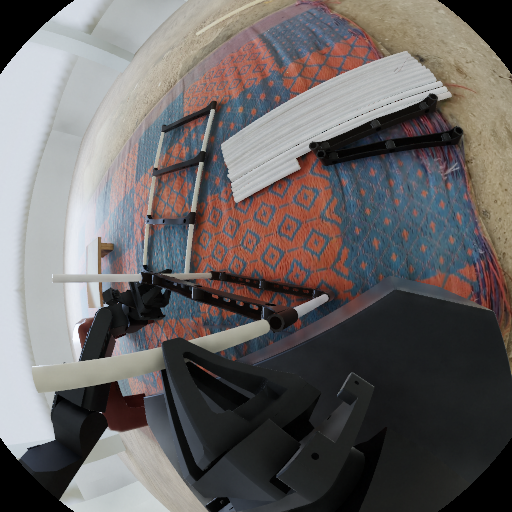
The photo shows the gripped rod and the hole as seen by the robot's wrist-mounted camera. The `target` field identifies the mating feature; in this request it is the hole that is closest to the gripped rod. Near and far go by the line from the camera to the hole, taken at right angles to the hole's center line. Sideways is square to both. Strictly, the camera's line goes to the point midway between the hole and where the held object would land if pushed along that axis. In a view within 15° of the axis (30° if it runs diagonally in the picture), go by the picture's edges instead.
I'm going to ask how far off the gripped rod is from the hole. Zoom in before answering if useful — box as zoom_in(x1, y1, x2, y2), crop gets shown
zoom_in(210, 290, 310, 390)
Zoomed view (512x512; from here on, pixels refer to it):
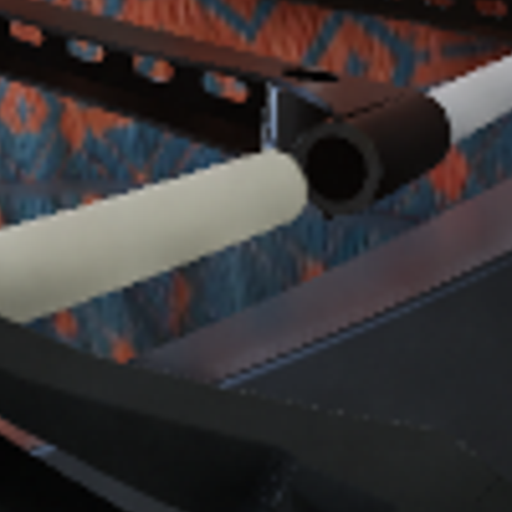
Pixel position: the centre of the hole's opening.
[335, 169]
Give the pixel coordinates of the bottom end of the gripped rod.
[275, 186]
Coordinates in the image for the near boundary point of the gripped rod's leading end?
[302, 174]
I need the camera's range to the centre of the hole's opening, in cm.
21.7 cm
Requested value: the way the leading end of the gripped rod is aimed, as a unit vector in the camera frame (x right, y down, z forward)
[0.63, 0.03, 0.78]
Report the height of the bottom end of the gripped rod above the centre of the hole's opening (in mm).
22.0 mm
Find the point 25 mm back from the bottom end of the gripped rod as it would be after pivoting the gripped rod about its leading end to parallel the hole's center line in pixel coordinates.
[191, 221]
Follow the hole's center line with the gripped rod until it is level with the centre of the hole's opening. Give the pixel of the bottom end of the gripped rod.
[336, 160]
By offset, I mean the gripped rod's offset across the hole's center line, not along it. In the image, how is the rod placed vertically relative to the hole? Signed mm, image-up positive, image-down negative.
+1.6 mm
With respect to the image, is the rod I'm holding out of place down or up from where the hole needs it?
up
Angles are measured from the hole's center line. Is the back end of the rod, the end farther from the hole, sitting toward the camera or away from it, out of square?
Away from it
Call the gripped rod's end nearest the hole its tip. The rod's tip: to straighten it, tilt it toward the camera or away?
Away, by 4.5°.
